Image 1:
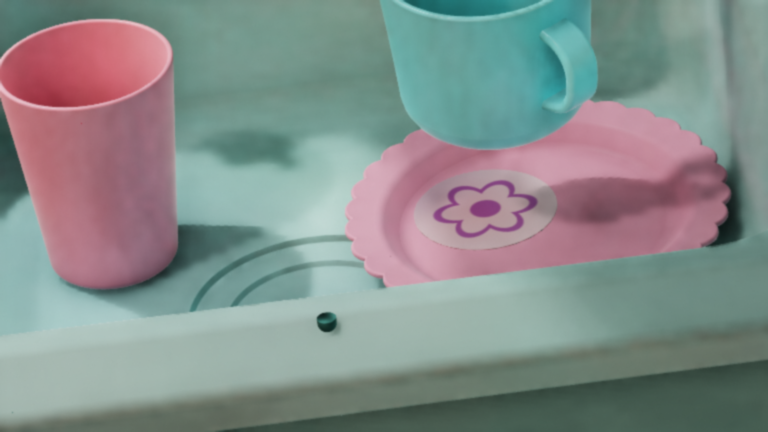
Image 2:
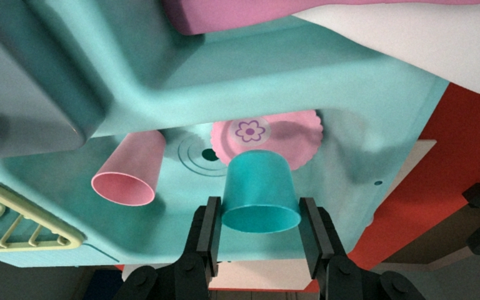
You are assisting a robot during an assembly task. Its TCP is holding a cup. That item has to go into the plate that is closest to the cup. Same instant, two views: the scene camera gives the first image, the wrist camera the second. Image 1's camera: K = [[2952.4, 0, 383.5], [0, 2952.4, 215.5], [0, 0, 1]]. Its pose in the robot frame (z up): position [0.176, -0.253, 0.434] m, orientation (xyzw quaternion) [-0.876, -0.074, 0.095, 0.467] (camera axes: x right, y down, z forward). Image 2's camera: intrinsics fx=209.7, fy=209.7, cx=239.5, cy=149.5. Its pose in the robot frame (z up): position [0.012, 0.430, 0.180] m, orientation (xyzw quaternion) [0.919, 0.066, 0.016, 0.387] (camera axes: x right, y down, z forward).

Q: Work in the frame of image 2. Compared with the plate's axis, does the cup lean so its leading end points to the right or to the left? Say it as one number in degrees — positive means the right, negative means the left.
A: 1
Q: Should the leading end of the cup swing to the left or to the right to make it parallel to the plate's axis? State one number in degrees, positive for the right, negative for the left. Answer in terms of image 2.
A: -1
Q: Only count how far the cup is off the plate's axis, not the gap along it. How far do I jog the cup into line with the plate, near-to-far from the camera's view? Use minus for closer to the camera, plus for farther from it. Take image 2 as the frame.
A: +4 mm
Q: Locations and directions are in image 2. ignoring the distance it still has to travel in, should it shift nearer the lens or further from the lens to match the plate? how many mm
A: further from the lens, 4 mm
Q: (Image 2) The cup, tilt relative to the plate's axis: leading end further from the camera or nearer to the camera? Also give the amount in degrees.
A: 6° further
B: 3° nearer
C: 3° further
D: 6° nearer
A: D
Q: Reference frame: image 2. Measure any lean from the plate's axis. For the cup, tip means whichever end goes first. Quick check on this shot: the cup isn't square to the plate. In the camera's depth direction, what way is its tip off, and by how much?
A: Toward the camera, 6°
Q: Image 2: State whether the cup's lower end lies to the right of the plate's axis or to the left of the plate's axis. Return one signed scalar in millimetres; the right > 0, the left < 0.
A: -5
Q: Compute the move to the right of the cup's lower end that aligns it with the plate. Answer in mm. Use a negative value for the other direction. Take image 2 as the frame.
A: 5
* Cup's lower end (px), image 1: (497, 102)
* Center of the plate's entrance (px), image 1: (528, 203)
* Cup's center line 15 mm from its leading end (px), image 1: (491, 50)
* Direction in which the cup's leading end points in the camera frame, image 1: [0.11, 0.76, 0.64]
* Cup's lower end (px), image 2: (257, 164)
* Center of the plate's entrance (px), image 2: (263, 142)
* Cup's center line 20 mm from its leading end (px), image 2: (258, 189)
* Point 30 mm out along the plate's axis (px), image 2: (265, 171)
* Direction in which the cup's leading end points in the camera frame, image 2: [0.02, -0.79, 0.61]
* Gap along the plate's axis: 26 mm
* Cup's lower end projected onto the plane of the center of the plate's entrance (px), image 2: (256, 139)
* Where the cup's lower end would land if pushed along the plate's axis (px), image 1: (505, 196)
